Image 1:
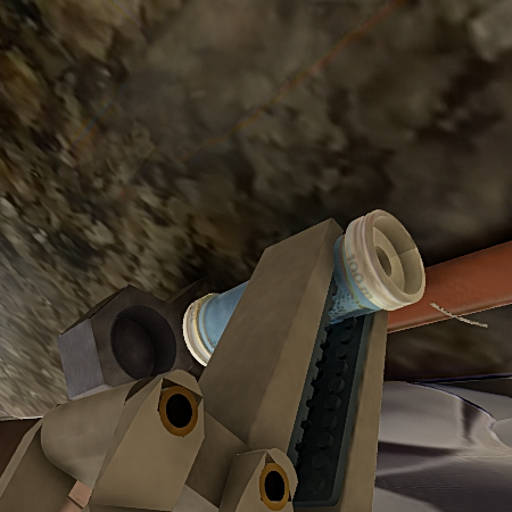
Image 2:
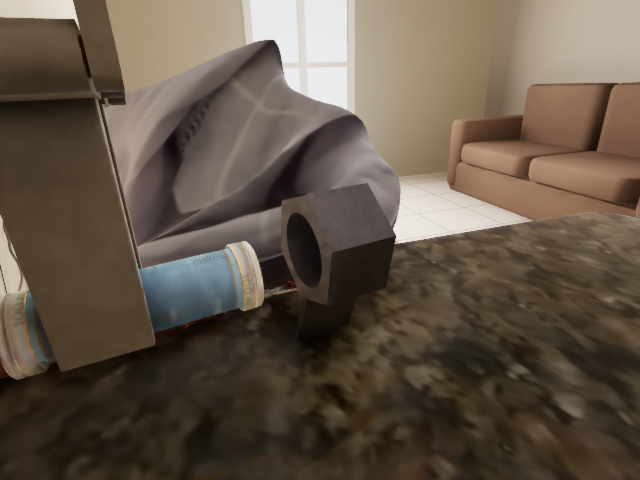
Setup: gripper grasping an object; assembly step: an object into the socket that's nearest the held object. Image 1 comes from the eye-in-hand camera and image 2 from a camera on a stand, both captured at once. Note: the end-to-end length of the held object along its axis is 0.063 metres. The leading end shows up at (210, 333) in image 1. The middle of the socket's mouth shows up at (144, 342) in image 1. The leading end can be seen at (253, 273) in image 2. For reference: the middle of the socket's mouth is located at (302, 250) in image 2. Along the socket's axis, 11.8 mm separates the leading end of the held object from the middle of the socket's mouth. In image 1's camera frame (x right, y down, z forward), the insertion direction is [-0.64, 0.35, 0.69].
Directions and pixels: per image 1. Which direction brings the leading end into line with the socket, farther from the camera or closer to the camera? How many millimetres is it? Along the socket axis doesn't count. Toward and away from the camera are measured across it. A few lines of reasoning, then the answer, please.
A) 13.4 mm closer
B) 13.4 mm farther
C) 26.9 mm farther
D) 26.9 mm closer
Image 1: leading end at (210, 333), socket at (144, 342)
Image 2: leading end at (253, 273), socket at (302, 250)
Let g be the gap along the axis, d the offset away from image 1's camera, and s the offset downward in image 1
s ≈ 5.3 mm
In image 1 it looks 17.7 mm out along the axis: 0.59 g + 0.81 d - 0.02 s = 17.7
In image 2 it looks 16.4 mm out along the axis: 0.92 g + 0.33 d + 0.22 s = 16.4
Solving: g = 11.7 mm, d = 13.4 mm
Final answer: A
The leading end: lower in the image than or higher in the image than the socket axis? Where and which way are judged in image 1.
Lower
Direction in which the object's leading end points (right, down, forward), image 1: [-0.64, 0.34, 0.68]
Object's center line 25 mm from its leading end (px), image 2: (167, 295)
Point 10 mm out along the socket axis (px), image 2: (270, 258)
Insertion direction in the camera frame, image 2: [0.87, -0.21, 0.44]
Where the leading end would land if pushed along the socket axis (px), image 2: (288, 264)
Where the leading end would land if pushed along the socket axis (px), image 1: (185, 344)
